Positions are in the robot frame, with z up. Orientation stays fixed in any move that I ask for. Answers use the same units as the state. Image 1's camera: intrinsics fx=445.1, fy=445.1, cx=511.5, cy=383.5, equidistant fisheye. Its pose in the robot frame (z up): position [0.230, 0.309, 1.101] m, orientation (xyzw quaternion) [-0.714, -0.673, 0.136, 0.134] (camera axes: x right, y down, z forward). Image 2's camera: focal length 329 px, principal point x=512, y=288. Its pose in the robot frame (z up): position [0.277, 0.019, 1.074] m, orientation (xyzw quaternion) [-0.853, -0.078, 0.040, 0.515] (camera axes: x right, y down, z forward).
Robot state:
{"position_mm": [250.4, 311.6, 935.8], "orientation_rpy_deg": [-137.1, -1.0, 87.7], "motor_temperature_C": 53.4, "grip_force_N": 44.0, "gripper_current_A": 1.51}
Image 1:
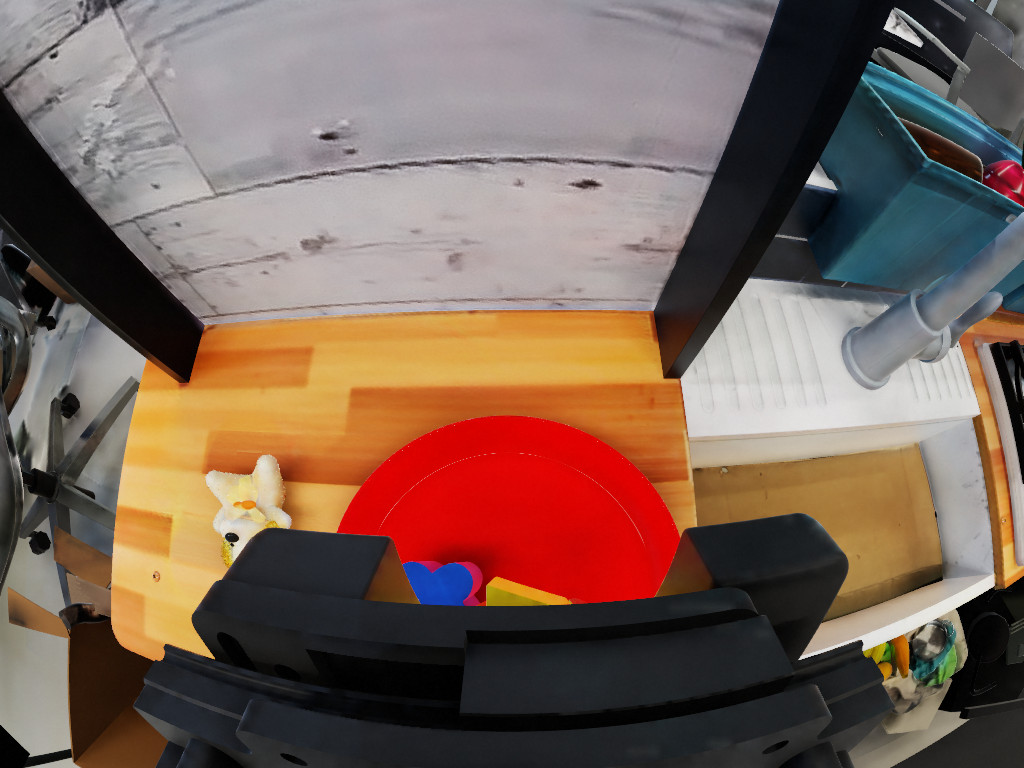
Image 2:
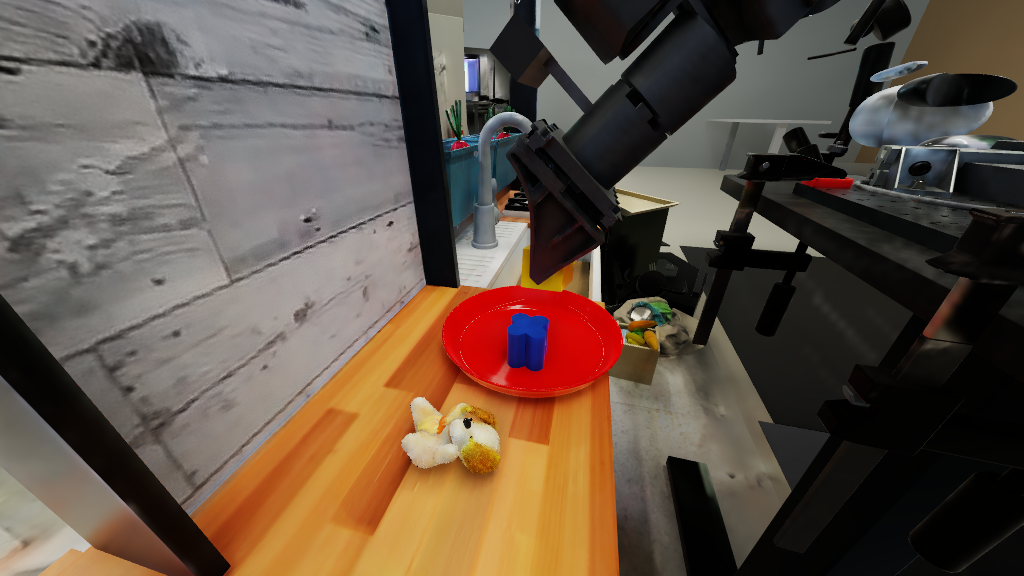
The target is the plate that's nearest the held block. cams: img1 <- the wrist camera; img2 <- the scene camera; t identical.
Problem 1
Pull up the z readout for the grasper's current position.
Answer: 935.8
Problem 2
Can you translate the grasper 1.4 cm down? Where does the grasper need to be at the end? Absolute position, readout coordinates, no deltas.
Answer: [250.4, 311.6, 921.8]
